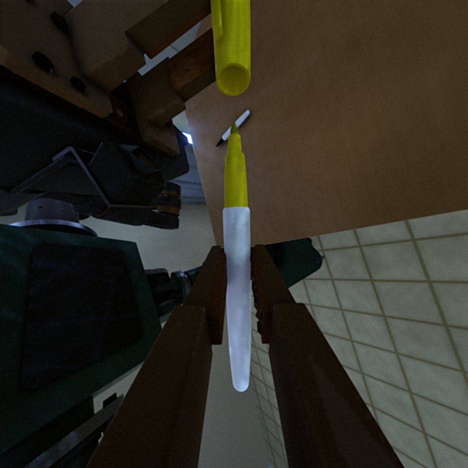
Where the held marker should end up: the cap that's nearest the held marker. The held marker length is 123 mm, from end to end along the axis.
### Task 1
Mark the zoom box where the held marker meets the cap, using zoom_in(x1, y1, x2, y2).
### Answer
zoom_in(100, 10, 300, 210)
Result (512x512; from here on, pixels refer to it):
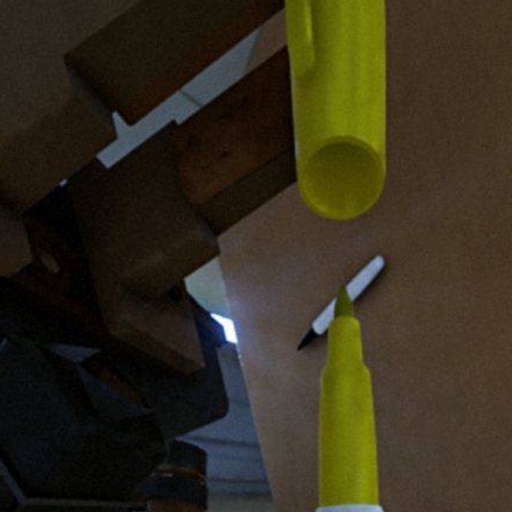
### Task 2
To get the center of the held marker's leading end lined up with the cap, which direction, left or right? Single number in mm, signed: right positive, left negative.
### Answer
0
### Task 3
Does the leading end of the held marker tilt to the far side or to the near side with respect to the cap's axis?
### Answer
Far side
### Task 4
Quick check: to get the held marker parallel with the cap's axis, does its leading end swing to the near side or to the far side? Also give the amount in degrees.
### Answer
Near side, 3 deg
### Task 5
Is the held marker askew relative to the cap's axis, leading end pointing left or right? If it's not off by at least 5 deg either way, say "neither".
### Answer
neither
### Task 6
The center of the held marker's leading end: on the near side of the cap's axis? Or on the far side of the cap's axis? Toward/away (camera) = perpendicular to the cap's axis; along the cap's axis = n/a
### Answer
Far side
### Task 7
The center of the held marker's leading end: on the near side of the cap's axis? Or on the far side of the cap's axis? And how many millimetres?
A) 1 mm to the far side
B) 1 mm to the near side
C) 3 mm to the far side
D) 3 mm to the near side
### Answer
C
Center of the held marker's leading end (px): [343, 287]
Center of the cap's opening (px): [341, 182]
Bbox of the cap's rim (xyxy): [302, 142, 379, 215]
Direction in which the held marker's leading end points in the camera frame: [-0.03, -1.00, -0.09]
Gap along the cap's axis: 12 mm
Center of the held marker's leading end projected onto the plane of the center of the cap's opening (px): [340, 201]
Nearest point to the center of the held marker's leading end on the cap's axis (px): [343, 274]
